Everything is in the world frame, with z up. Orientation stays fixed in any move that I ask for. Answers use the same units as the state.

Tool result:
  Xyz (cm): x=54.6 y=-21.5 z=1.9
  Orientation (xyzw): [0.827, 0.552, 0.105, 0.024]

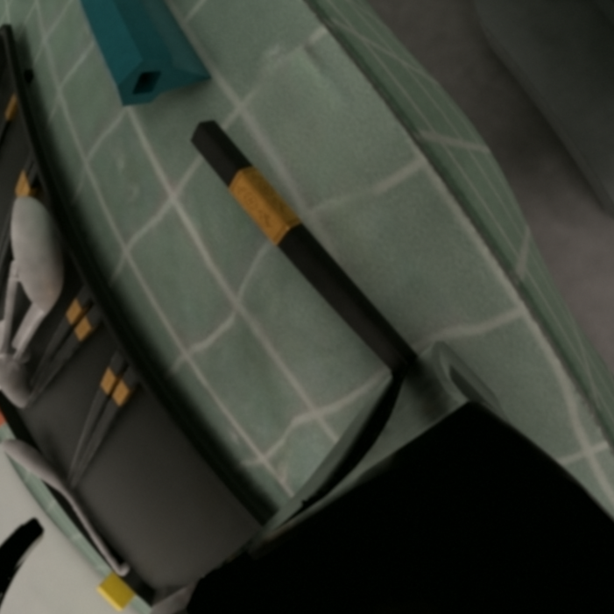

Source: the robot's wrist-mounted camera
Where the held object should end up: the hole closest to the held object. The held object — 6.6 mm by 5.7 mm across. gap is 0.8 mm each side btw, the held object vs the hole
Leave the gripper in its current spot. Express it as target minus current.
x=0.0 y=0.0 z=0.0
